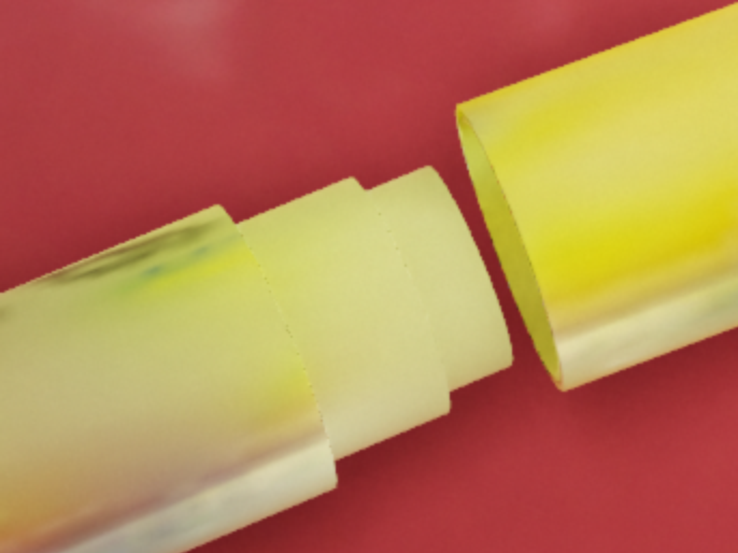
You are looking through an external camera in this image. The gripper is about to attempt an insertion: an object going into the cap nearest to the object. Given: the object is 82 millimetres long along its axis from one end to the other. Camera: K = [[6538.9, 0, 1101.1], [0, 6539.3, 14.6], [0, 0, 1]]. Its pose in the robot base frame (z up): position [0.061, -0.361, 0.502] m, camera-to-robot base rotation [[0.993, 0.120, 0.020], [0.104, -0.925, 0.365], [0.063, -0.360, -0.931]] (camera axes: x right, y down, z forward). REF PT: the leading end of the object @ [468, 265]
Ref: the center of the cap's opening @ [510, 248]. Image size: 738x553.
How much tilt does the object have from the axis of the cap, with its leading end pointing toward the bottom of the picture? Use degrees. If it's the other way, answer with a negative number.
-2
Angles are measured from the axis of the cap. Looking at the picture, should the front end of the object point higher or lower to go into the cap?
lower
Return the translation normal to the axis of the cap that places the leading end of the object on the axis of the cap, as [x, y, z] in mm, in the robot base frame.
[0.3, -0.5, 2.2]
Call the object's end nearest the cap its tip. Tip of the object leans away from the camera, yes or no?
Yes
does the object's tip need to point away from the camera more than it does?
no
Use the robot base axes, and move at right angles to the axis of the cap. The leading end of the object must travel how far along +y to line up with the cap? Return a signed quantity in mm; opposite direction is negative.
-0.5
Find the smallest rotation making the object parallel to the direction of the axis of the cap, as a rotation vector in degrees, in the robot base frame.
[1, -1, -3]
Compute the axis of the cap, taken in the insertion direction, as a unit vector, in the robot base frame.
[0.88, 0.48, 0.00]
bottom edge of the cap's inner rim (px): [556, 374]
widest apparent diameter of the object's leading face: 217 px
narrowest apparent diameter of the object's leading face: 29 px
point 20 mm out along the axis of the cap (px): [270, 336]
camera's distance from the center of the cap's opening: 51.9 cm
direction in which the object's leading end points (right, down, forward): [0.90, -0.37, 0.23]
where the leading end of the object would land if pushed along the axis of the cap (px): [508, 251]
